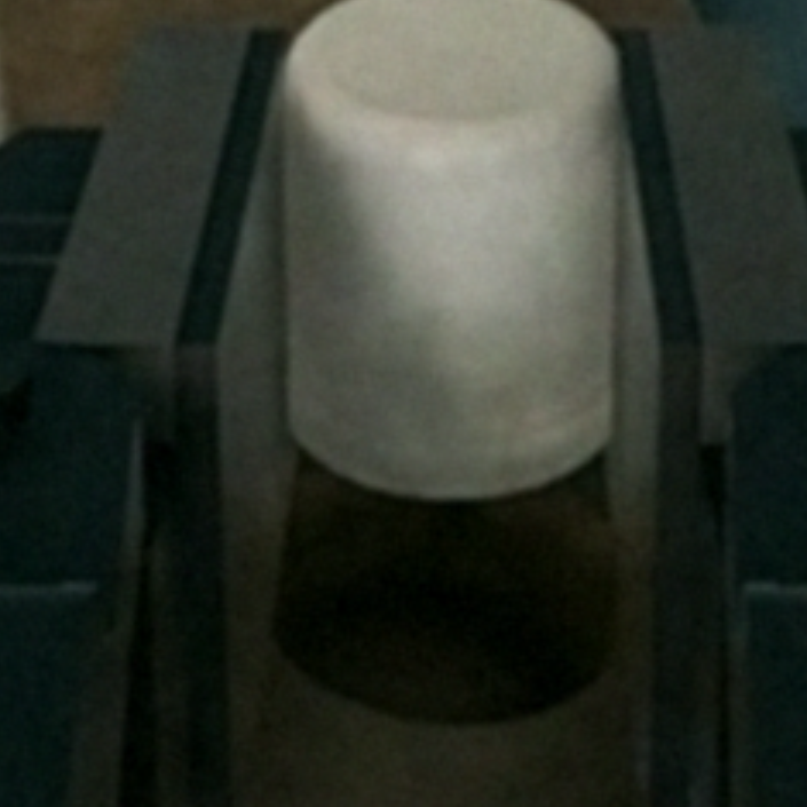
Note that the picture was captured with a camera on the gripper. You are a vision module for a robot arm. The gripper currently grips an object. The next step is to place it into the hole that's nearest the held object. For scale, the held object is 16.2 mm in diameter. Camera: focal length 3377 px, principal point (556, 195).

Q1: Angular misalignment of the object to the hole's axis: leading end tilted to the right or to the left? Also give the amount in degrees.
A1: 7° right

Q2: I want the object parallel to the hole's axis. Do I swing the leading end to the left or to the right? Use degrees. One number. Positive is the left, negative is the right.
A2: 7

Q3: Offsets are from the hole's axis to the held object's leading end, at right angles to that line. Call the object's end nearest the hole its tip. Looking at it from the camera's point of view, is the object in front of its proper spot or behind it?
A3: behind

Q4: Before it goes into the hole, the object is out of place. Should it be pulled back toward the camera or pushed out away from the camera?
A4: Pulled back

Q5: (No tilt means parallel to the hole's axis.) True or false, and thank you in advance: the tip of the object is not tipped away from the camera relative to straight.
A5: True

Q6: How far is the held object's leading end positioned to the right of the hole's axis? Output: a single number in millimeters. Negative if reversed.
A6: -0.9

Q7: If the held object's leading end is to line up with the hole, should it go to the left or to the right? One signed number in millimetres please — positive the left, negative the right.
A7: -0.9

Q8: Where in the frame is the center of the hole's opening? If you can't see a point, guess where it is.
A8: (441, 579)

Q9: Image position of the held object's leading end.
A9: (453, 392)

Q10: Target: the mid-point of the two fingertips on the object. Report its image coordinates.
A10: (449, 282)

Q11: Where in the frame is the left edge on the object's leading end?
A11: (281, 382)

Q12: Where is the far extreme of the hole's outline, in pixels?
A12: (463, 447)

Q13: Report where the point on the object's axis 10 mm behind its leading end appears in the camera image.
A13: (453, 216)

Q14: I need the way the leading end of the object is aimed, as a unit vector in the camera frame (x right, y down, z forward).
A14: [-0.02, 0.83, 0.55]

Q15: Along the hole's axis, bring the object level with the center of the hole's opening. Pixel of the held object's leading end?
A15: (438, 480)
